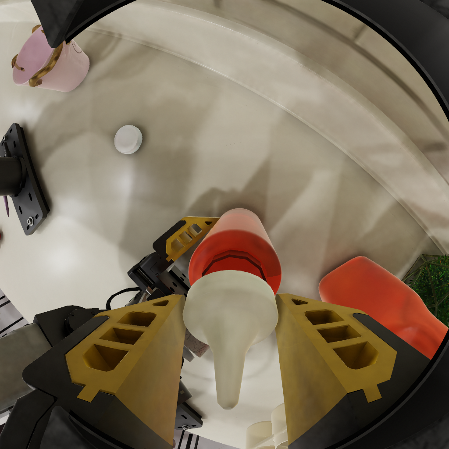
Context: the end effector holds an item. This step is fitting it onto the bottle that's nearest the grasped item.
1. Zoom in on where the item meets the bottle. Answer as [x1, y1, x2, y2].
[140, 189, 400, 449]
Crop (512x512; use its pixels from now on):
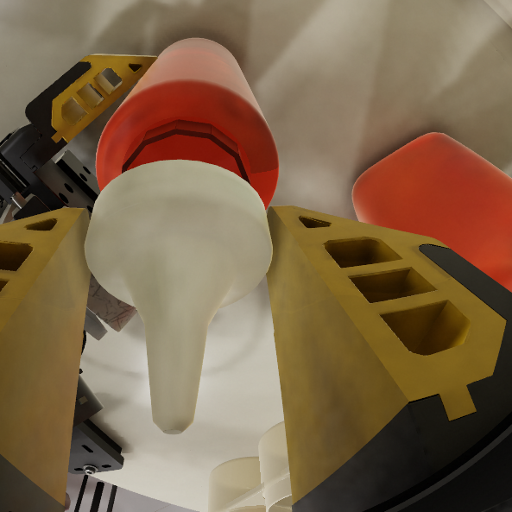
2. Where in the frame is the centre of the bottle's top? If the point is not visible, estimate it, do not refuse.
[183, 191]
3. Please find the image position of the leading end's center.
[179, 225]
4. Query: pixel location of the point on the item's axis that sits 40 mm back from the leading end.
[174, 382]
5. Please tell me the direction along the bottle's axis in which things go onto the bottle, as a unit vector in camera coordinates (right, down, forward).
[0.09, -0.16, 0.98]
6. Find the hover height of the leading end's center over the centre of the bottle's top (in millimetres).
15 mm
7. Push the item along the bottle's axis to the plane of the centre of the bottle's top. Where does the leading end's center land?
[182, 197]
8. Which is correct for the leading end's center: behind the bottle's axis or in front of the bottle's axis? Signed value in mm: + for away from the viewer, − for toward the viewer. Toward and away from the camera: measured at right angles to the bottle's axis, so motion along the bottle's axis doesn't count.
2
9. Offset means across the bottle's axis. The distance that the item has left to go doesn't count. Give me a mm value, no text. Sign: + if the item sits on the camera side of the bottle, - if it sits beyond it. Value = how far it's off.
-2
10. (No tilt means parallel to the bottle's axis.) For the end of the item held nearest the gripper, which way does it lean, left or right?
right
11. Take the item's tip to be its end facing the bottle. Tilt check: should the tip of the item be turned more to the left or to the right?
right
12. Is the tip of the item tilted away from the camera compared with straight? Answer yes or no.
no
